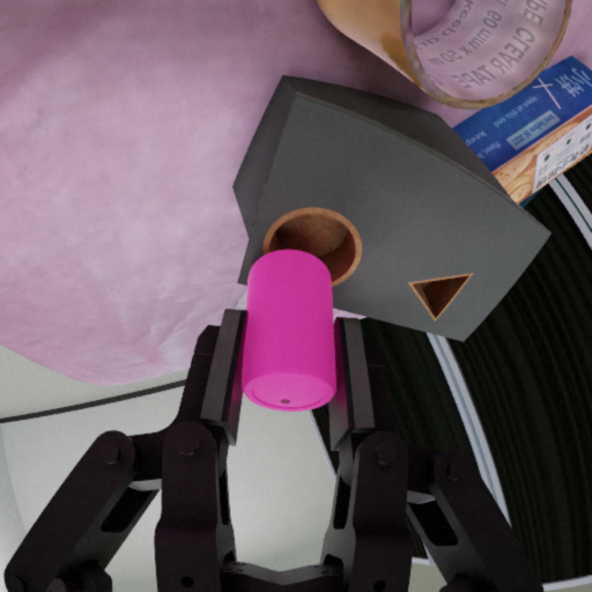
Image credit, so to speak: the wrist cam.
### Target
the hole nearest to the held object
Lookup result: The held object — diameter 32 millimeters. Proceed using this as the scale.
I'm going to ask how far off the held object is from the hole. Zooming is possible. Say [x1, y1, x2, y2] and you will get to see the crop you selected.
[150, 160, 420, 430]
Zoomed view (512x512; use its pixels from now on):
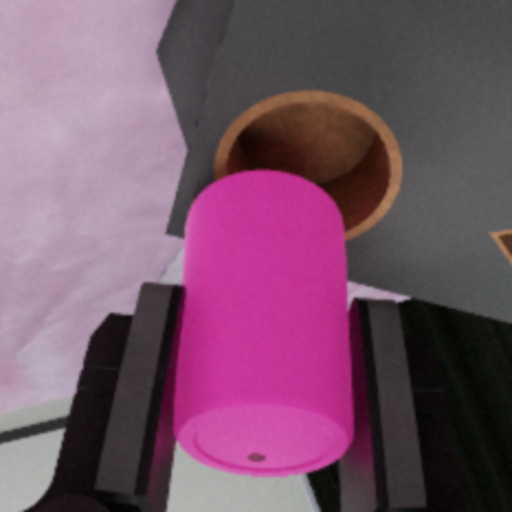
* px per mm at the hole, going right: 5.0

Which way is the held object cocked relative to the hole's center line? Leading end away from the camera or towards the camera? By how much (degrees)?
5° towards
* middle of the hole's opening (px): [308, 175]
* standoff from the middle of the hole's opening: 6.0 mm
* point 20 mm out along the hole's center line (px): [312, 237]
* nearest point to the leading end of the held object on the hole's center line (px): [309, 192]
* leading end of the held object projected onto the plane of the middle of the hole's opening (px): [265, 214]

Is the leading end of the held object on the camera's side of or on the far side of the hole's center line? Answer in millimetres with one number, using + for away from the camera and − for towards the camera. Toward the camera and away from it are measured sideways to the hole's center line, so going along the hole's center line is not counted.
9.8

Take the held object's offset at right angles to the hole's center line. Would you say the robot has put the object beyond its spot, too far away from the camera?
Yes
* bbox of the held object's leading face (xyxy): [186, 170, 343, 283]
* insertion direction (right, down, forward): [0.02, -0.65, 0.76]
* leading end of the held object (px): [265, 232]
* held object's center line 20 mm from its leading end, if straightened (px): [261, 302]
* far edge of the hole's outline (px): [306, 240]
